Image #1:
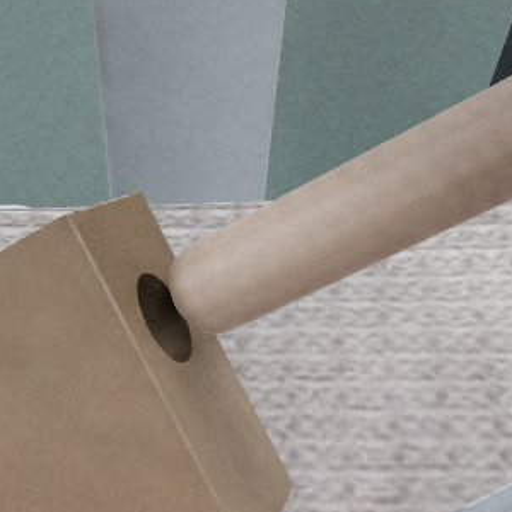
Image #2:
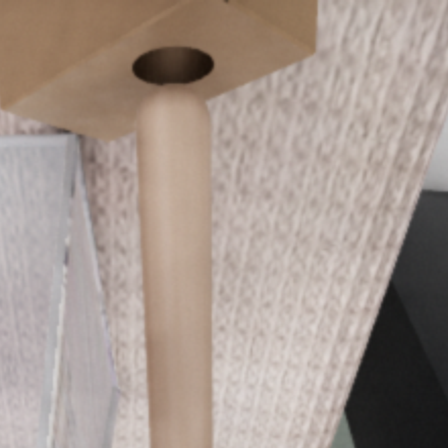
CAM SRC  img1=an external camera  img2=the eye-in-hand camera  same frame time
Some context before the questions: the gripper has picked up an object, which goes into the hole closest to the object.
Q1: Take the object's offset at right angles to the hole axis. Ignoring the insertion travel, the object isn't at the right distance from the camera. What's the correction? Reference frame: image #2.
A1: Move it farther from the camera.
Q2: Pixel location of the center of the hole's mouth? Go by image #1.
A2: (165, 317)
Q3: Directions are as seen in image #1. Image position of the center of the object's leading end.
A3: (183, 301)
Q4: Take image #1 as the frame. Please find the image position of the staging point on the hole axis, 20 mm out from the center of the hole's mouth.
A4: (270, 266)
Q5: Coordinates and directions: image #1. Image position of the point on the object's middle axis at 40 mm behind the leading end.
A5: (415, 186)
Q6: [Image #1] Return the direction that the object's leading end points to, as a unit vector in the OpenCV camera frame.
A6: [-0.81, 0.41, 0.43]
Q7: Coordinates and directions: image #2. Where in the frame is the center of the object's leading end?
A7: (172, 92)
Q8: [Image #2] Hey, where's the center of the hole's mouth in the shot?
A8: (173, 67)
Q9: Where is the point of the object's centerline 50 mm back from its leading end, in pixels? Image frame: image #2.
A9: (179, 359)
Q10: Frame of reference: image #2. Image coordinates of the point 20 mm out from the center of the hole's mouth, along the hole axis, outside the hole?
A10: (176, 184)
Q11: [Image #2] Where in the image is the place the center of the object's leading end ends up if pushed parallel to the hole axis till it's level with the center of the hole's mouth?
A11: (171, 62)
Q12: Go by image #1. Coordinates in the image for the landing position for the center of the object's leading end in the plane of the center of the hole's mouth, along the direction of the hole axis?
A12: (158, 313)
